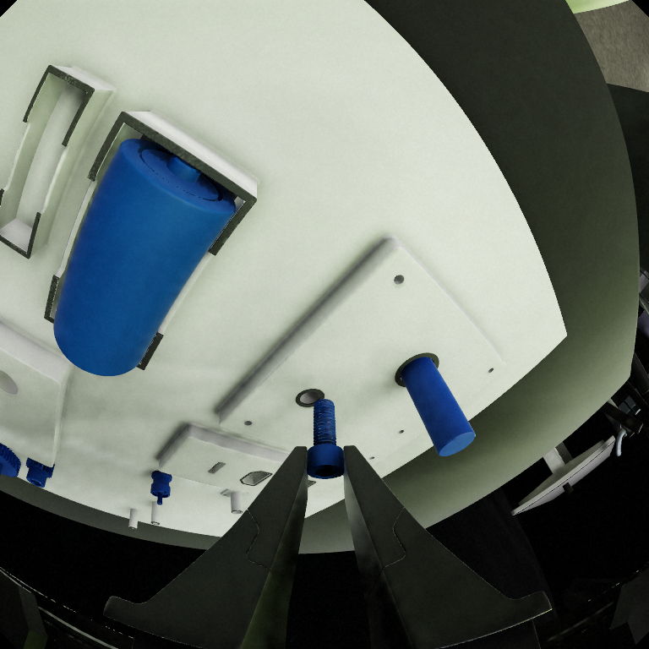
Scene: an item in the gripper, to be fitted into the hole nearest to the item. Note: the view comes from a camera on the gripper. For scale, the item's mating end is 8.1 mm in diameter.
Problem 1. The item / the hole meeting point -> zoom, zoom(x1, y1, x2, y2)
zoom(210, 320, 380, 490)
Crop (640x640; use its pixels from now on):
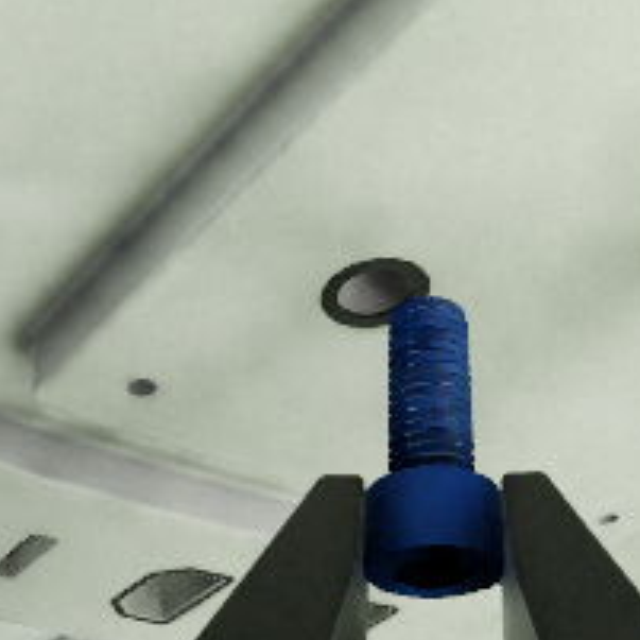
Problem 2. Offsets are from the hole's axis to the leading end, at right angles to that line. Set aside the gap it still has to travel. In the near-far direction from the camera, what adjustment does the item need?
Move it farther from the camera.
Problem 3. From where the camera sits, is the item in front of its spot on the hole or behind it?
in front
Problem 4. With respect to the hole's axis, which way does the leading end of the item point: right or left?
right
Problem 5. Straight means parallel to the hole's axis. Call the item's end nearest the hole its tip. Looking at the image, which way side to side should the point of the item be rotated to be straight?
Left
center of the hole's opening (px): (375, 294)
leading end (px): (428, 320)
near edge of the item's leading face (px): (423, 296)
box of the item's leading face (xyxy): [388, 296, 467, 342]
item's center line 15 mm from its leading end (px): (431, 446)
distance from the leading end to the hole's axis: 0.0097 m
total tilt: 10 degrees
